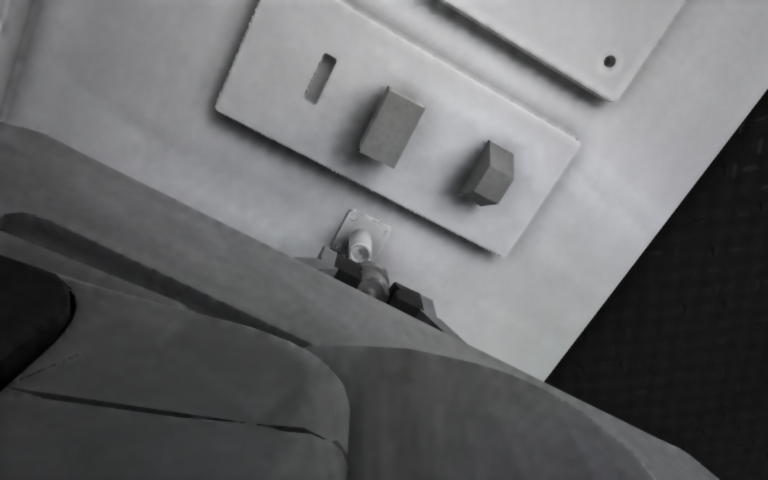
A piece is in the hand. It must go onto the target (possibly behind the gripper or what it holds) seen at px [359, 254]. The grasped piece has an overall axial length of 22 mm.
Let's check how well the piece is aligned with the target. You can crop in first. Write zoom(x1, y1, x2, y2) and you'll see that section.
zoom(300, 220, 400, 320)
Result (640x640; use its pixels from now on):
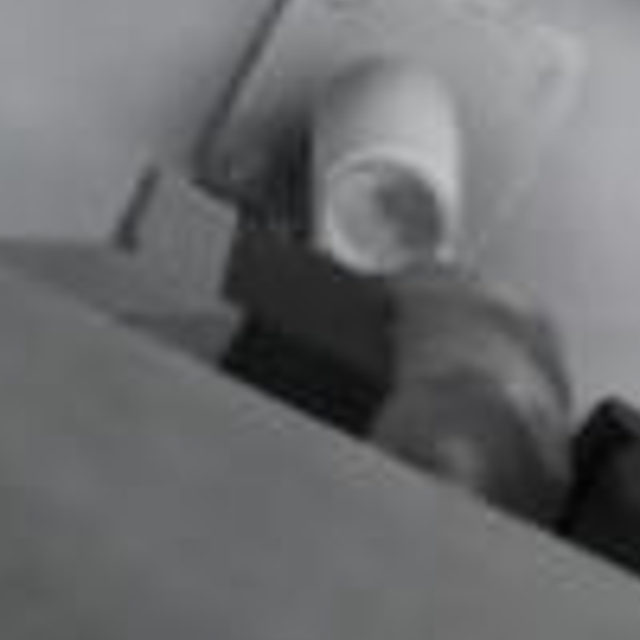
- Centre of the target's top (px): (383, 221)
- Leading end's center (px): (441, 390)
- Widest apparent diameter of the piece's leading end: 266 px
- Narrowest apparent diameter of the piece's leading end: 248 px
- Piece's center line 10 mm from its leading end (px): (440, 455)
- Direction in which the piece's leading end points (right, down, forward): [-0.02, -0.27, 0.96]
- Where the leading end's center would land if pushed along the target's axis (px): (441, 379)

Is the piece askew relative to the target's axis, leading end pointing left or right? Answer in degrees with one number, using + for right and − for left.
0

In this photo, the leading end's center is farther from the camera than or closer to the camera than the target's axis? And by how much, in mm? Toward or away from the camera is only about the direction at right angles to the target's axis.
9.6 mm farther

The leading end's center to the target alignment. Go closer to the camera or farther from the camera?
Closer

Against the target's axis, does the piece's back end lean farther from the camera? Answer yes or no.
No

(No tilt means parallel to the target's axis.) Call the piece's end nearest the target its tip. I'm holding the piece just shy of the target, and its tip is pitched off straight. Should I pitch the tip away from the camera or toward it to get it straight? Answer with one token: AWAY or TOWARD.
TOWARD
